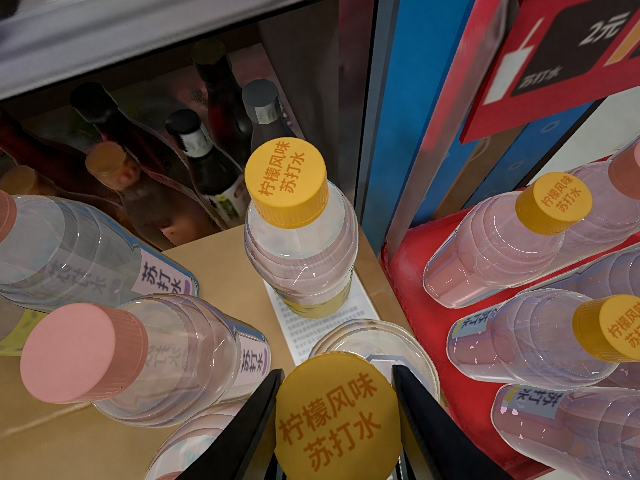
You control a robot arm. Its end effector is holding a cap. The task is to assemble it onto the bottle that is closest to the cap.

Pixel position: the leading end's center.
[337, 411]

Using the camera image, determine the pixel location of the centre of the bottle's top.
[388, 399]

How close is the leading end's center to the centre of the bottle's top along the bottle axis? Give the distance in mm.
Hard to tell from nearly end-on: about 0 to 10 mm. A look from the side would settle it.

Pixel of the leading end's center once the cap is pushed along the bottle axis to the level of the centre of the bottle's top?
[337, 408]

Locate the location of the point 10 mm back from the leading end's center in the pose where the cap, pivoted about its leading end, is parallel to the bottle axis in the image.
[337, 416]

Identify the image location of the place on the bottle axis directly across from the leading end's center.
[390, 400]

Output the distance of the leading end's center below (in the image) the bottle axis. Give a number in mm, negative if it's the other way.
2.6

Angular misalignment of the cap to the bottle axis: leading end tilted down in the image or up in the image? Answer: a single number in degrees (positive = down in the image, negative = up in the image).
-1

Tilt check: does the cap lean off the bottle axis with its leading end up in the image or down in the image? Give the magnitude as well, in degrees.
1° up
